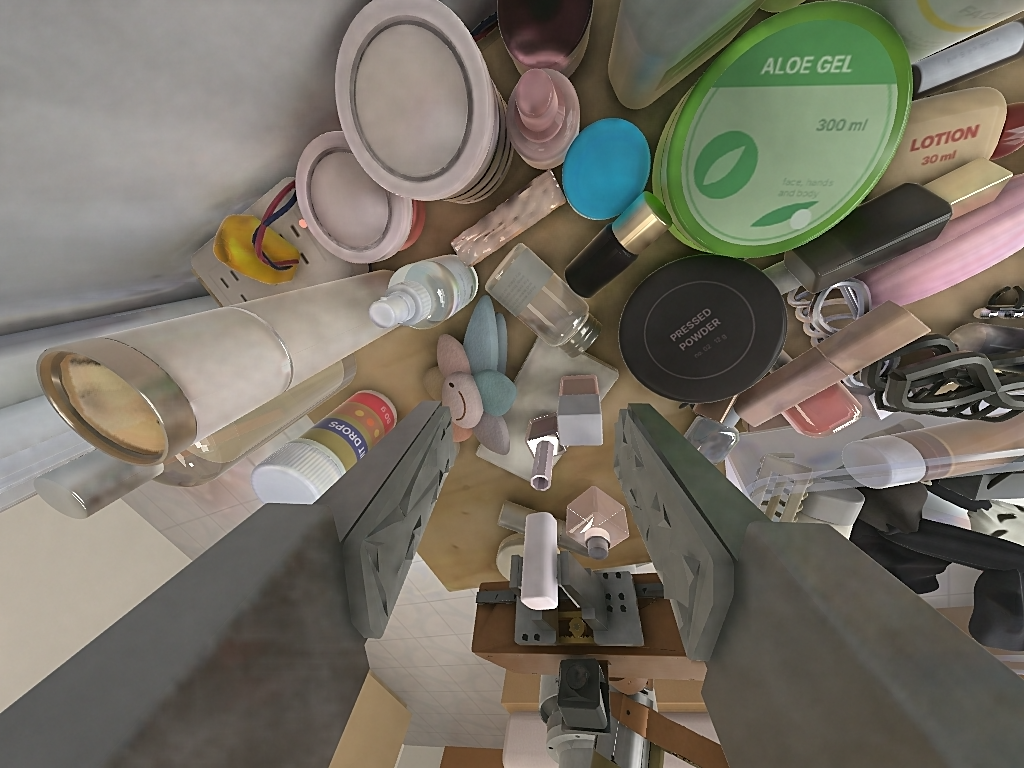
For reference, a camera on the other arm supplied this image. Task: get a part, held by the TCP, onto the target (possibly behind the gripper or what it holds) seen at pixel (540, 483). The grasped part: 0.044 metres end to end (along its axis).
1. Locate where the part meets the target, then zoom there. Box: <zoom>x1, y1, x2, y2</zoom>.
<zoom>450, 450, 630, 630</zoom>
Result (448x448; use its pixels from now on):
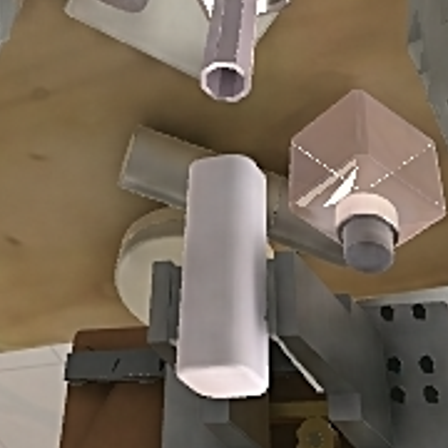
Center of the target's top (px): (225, 82)
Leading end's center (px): (227, 172)
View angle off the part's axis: 62°
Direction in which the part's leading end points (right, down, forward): [0.10, -0.63, 0.77]
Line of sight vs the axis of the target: 43°
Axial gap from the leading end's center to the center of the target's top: 31.2 mm
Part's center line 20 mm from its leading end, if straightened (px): (219, 247)
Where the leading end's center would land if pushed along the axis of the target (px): (238, 80)

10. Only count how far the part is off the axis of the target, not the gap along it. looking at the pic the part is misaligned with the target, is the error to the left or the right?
to the right

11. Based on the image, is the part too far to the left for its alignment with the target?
No

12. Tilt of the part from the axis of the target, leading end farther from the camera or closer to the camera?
Closer

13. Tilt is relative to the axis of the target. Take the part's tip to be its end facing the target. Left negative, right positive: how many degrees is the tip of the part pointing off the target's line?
-5°
